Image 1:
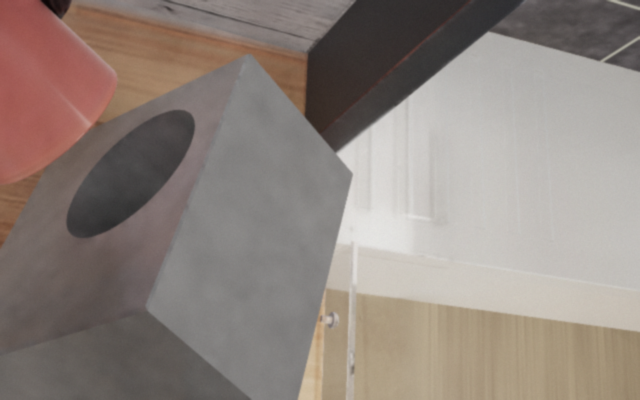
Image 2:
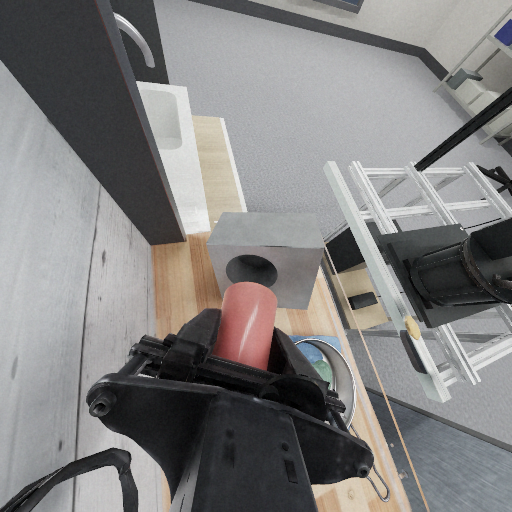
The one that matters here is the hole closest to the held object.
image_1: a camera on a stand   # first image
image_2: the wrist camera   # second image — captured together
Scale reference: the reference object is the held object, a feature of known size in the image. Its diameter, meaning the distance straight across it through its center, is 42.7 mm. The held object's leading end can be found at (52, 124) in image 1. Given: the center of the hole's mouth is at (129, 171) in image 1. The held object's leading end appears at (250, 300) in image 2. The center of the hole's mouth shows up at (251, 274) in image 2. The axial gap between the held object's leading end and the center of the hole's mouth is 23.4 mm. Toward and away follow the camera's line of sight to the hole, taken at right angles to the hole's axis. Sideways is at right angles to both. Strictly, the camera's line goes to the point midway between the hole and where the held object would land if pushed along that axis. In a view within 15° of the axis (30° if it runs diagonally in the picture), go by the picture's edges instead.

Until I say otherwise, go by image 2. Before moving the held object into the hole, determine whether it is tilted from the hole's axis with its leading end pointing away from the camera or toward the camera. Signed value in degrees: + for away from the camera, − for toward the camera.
4

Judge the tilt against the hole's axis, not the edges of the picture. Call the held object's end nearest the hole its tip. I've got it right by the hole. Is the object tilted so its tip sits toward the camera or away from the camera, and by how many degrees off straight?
Tip away from the camera, 4°

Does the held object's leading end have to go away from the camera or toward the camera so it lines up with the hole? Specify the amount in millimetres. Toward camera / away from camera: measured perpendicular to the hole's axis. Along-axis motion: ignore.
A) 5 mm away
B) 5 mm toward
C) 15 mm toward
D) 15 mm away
B

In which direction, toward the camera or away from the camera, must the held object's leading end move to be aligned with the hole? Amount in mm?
toward, 5 mm

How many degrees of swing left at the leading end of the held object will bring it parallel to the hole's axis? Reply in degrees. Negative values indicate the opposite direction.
1

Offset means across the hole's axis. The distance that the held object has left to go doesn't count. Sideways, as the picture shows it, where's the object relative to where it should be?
Too far right

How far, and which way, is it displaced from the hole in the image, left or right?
3 mm right

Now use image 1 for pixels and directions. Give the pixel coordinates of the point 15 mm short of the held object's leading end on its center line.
(12, 82)

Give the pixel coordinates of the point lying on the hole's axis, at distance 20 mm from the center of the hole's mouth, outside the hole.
(77, 121)

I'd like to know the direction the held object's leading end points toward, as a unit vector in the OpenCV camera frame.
[0.52, 0.66, 0.55]

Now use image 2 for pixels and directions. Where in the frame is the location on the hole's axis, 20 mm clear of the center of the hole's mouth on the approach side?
(248, 292)

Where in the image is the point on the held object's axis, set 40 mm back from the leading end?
(240, 352)

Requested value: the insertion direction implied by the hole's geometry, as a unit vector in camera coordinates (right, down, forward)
[0.11, -0.66, 0.74]

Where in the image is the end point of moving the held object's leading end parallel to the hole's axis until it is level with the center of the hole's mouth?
(254, 278)

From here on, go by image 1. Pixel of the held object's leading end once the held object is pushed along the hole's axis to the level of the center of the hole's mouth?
(114, 182)

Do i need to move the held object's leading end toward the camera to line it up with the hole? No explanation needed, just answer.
yes

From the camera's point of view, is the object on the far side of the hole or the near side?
The far side
